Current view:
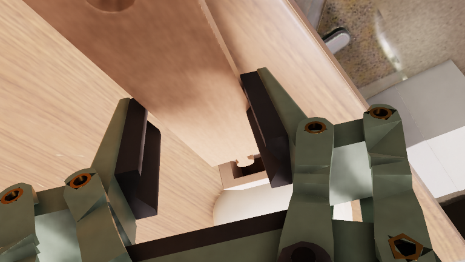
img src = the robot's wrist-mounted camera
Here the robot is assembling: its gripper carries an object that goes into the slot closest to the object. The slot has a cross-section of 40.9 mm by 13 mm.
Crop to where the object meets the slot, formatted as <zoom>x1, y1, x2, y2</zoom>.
<zoom>70, 12, 320, 262</zoom>
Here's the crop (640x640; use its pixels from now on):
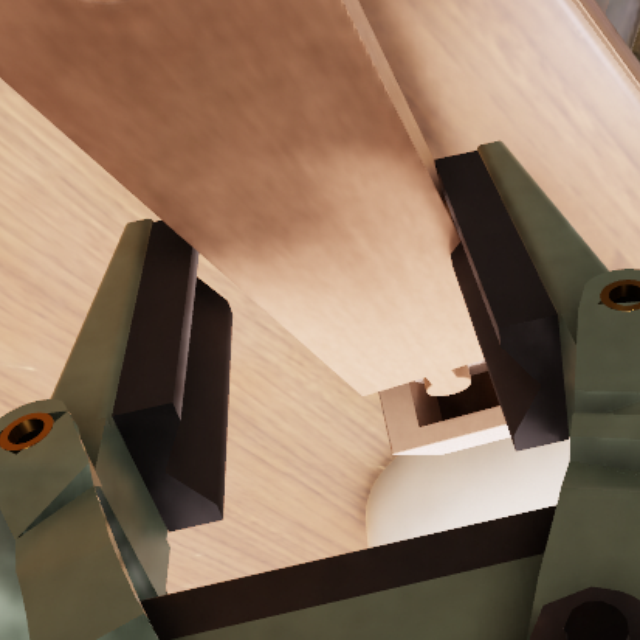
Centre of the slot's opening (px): (486, 383)
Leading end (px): (449, 374)
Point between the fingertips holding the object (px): (329, 237)
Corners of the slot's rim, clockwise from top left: (408, 379), (556, 337), (569, 387), (419, 427)
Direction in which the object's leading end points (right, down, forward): [0.26, 0.37, 0.89]
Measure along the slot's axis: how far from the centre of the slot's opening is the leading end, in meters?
Unclear when looking along the axis: probably 0.0000 to 0.0240 m. A look from the side would help.
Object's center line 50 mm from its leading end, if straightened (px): (379, 354)
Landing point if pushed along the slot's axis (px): (454, 376)
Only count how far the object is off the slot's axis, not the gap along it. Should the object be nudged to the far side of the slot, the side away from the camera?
No
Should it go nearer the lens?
Yes
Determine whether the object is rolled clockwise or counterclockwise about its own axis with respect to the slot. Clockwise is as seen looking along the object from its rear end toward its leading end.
Counterclockwise
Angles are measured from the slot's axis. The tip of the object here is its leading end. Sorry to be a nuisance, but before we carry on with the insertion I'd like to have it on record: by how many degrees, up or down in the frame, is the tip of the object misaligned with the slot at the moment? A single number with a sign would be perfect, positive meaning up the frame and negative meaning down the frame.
-13°
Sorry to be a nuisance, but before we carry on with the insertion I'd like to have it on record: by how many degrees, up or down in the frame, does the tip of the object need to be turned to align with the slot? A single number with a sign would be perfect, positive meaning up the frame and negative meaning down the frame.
+13°
